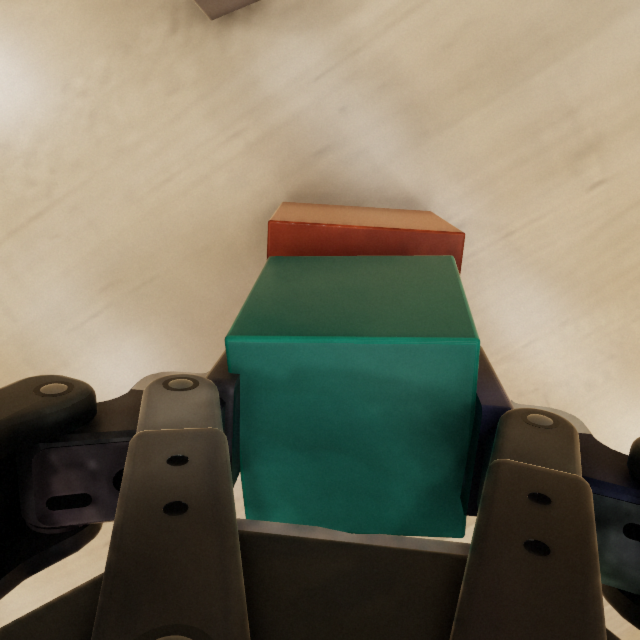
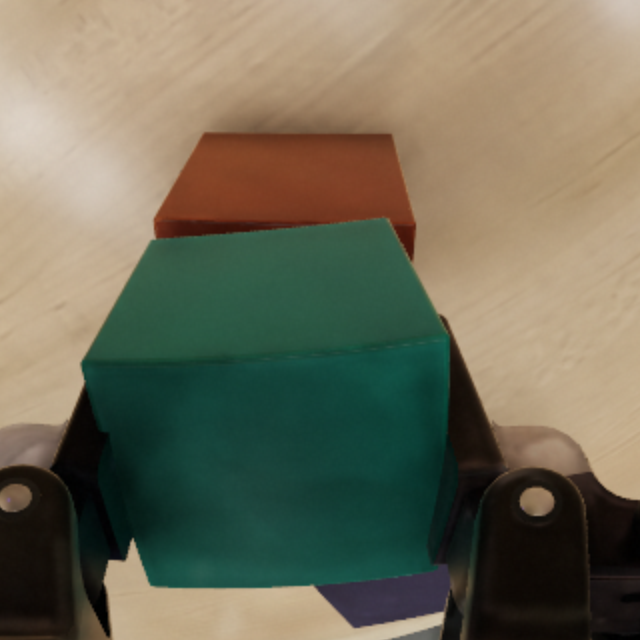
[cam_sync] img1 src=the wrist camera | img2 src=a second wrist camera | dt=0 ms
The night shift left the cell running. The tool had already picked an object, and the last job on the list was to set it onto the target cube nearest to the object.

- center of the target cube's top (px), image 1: (359, 322)
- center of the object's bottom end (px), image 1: (360, 338)
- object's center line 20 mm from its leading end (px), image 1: (358, 378)
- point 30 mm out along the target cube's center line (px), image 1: (367, 362)
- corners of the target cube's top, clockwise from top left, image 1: (266, 219), (467, 231), (443, 416), (260, 405)
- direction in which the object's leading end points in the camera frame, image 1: [0.09, -0.42, 0.90]
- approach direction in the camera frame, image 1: [0.01, -0.28, 0.96]
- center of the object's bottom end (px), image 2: (280, 334)
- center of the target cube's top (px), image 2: (284, 329)
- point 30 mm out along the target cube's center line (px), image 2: (269, 436)
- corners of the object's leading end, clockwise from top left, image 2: (149, 238), (388, 214), (396, 411), (186, 428)
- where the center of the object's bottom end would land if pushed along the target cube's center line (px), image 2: (282, 319)
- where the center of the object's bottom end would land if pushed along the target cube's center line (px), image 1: (359, 332)
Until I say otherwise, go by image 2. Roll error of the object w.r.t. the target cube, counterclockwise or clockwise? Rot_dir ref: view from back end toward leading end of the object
counterclockwise
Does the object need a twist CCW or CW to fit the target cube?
It needs a 5° twist CW.
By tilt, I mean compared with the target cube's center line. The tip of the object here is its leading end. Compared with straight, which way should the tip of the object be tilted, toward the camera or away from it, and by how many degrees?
Toward the camera, 9°
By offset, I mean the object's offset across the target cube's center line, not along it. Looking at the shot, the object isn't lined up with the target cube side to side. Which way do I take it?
Right
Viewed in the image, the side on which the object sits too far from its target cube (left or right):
Left
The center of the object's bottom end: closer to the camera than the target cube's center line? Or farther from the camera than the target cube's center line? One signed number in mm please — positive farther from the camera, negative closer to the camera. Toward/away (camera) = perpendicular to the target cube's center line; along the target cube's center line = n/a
-3
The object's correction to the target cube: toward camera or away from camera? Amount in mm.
Away from camera, 3 mm.
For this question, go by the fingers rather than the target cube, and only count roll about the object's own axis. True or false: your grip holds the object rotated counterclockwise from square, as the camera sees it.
True
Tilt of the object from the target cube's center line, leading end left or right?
left
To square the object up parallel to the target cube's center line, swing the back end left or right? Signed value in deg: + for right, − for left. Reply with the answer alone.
-3
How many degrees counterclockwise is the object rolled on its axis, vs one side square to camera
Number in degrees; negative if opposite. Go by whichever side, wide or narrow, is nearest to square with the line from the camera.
+7
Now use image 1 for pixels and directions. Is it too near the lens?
No
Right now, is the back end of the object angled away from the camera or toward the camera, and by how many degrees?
Away from the camera, 7 degrees
